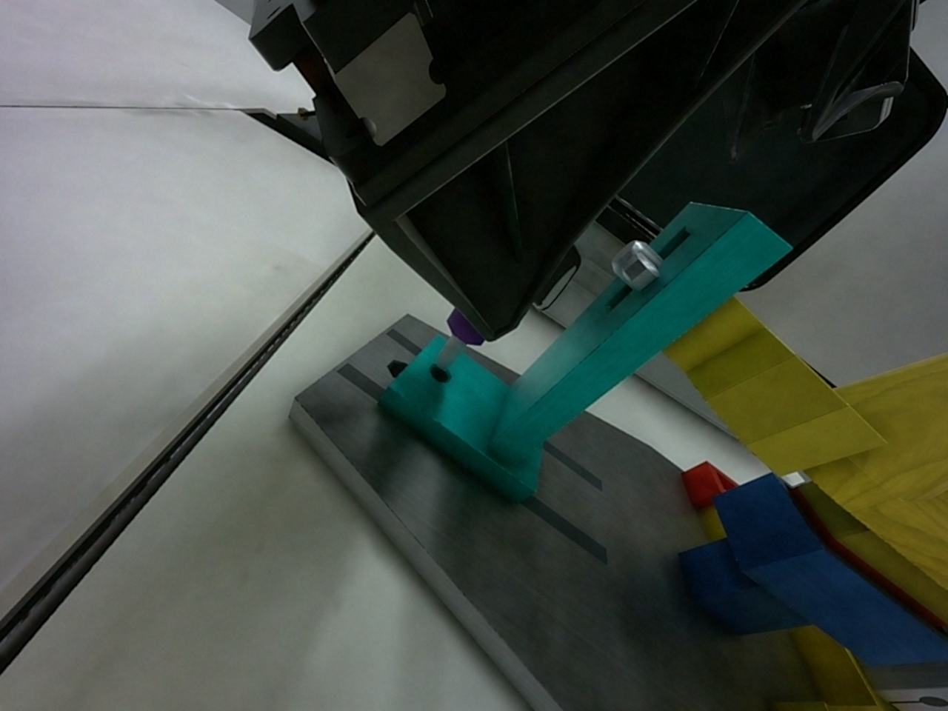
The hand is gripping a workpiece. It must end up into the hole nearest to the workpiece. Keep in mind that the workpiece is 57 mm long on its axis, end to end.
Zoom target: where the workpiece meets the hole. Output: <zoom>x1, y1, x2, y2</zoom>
<zoom>390, 310, 490, 410</zoom>
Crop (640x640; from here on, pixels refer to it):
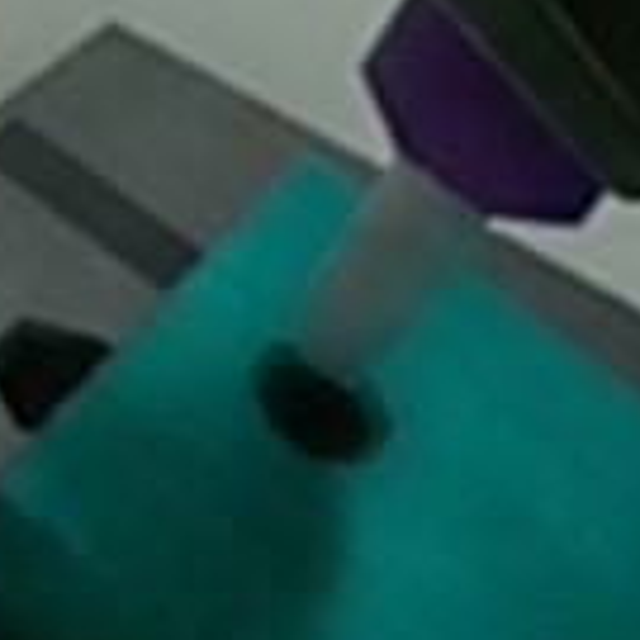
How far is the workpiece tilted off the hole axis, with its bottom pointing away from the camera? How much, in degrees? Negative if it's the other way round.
0
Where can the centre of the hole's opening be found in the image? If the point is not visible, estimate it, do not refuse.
(322, 401)
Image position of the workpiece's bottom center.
(325, 354)
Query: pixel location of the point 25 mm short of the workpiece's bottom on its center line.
(494, 115)
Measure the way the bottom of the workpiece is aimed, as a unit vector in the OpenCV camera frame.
[-0.51, 0.66, 0.56]
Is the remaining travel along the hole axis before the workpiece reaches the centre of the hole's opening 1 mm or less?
no
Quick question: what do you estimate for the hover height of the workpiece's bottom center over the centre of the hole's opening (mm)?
3.9 mm
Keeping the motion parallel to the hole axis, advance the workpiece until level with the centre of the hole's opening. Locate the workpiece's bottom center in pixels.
(302, 387)
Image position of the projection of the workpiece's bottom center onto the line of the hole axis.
(345, 369)
